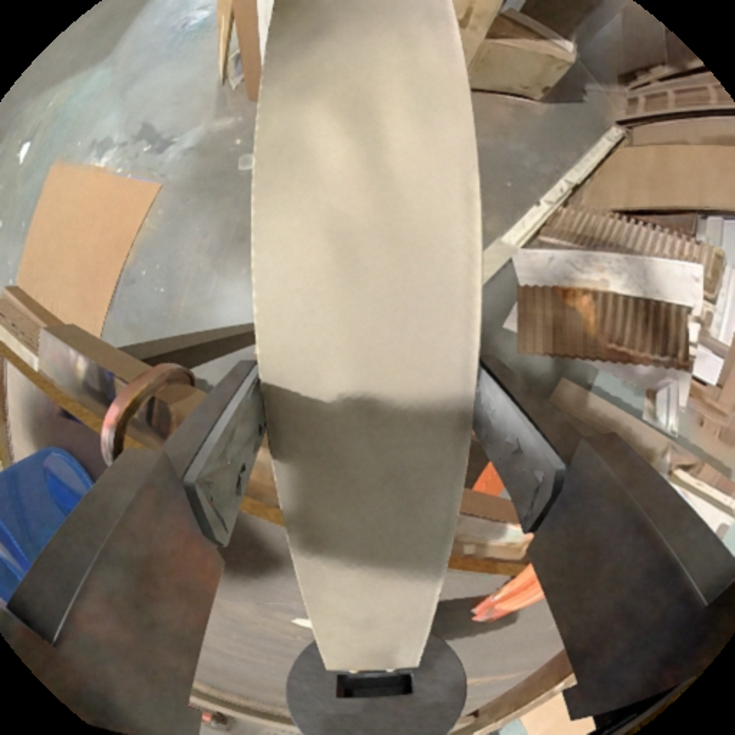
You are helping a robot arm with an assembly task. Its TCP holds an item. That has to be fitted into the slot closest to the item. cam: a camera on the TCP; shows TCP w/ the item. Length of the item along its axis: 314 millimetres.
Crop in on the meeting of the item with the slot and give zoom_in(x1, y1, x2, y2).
zoom_in(150, 305, 580, 735)
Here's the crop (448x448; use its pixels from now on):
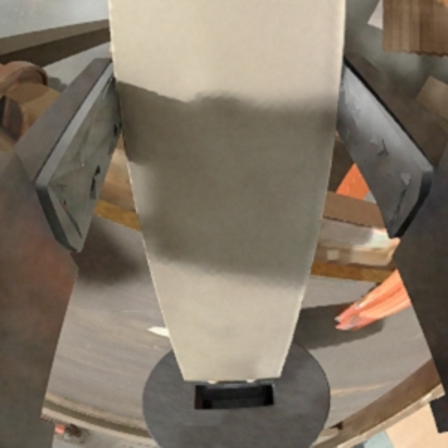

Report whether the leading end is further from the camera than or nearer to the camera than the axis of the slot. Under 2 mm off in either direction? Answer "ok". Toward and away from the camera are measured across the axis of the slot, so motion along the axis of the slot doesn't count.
Nearer

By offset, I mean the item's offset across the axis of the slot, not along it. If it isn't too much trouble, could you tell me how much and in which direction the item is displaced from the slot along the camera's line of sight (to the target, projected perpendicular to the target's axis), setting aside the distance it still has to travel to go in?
5 mm toward the camera

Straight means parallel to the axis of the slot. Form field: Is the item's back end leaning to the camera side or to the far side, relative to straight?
The back end leans 5° to the camera side.

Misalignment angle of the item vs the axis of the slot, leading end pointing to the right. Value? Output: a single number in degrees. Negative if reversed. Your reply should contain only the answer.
-4

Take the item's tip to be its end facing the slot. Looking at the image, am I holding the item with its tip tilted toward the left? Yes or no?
Yes

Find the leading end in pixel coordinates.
(231, 376)

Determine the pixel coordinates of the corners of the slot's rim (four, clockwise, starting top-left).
(195, 385), (272, 380), (276, 404), (194, 409)

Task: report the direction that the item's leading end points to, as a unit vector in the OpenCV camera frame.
[0.01, 0.96, 0.26]

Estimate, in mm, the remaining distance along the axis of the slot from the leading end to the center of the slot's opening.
Can't tell exactly from this far: about 34 to 59 mm. A closer look would help.

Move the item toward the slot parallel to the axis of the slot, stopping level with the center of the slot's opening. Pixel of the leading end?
(238, 402)

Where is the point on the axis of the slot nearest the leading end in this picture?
(227, 369)
